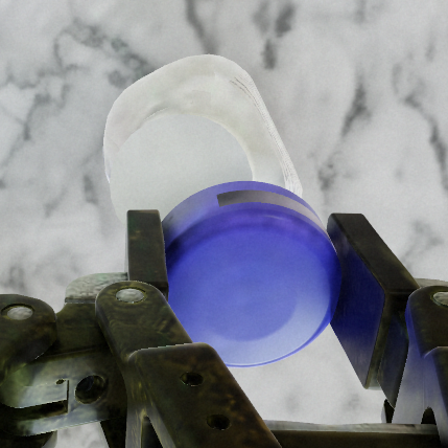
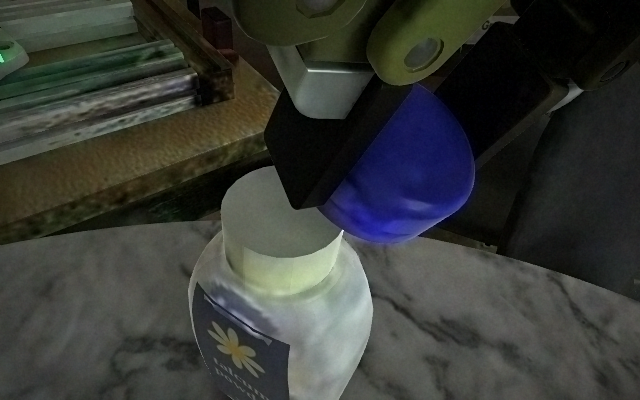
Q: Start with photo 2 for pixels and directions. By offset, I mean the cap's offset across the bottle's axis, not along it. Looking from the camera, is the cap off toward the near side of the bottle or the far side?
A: Near side

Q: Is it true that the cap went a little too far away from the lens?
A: No

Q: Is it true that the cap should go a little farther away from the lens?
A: Yes

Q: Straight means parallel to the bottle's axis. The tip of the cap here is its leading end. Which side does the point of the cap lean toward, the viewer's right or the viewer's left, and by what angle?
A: The viewer's left, 20°

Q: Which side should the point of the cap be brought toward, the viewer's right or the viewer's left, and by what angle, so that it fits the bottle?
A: The viewer's right, 20°

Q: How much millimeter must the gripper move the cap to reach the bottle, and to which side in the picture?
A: 20.9 mm to the left

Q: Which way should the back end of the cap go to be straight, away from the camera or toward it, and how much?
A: Away from the camera, 10 degrees.

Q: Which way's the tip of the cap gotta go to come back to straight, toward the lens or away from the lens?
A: Toward

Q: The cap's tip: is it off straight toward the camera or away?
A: Away, by 10°.
